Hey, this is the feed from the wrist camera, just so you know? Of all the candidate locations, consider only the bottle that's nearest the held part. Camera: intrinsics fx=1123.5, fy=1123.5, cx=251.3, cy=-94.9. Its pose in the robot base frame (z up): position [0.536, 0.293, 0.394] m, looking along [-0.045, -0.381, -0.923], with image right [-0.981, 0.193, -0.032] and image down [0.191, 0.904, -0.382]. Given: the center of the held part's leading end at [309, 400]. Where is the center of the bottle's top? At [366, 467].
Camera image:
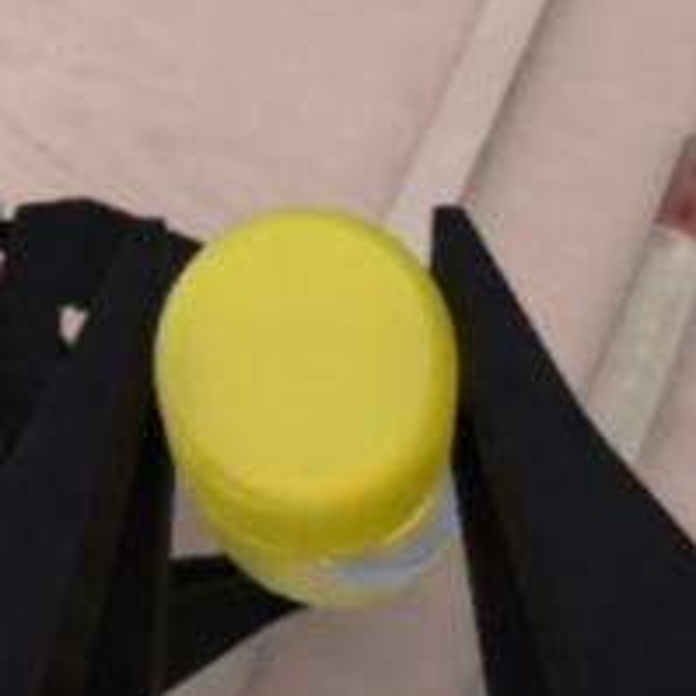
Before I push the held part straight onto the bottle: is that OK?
Not yet. Tilt the held part's back end 2° right and 18° down in the image, pivoting on its leading end. Shift the held part 7.6 mm right and 8.5 mm down in the image. Then guide it straight on.
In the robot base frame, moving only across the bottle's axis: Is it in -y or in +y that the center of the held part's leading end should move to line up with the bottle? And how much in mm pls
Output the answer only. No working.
9.8 mm +y
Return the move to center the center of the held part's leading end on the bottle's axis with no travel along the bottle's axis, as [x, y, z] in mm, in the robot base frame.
[-5.9, 9.8, 0.0]
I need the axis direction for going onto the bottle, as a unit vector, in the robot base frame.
[0.00, 0.00, -1.00]
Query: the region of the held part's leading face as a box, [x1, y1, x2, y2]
[167, 262, 453, 562]
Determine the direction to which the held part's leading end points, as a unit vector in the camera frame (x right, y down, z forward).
[0.07, 0.65, 0.76]
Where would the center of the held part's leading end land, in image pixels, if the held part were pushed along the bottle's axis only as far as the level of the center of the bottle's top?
[305, 395]
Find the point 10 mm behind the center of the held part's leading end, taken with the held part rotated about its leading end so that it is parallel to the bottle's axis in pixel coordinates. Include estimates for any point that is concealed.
[310, 402]
